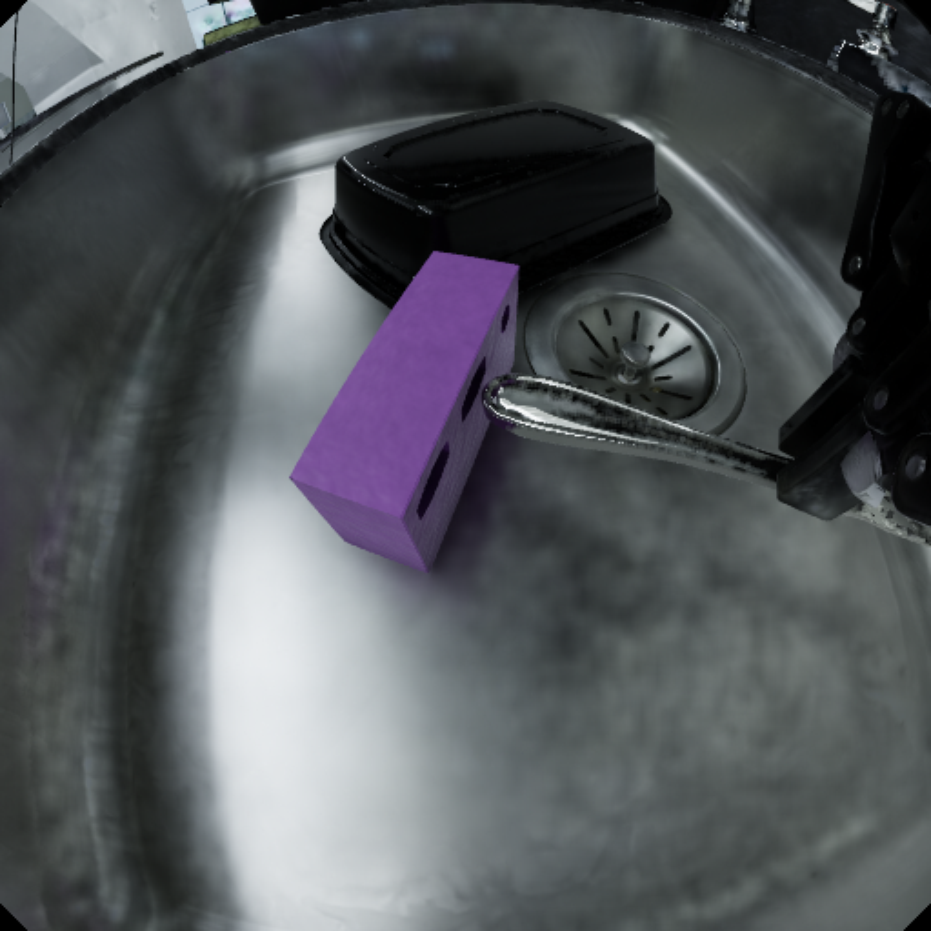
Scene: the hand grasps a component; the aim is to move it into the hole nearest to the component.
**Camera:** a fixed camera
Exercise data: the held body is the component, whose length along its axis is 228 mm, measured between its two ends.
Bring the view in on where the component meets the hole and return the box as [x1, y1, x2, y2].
[370, 220, 720, 570]
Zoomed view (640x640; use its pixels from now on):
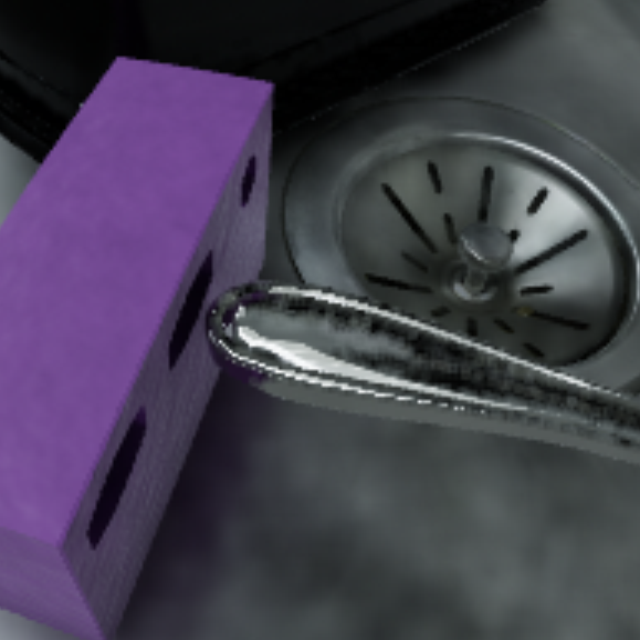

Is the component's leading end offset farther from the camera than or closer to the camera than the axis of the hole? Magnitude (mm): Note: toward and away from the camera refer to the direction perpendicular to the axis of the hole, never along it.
Hard to tell from this view: somewhere between 3 mm closer and 8 mm farther. I'd look again from closer, or from another side.

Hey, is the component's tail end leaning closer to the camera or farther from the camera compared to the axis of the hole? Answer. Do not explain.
closer

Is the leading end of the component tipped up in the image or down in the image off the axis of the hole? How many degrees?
down, 2 deg
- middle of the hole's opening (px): [192, 308]
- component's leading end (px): [209, 318]
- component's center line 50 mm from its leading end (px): [504, 392]
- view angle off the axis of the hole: 77 deg
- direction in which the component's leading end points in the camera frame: [-0.90, -0.26, 0.34]
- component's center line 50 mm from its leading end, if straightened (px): [497, 400]
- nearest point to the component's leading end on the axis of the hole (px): [210, 313]
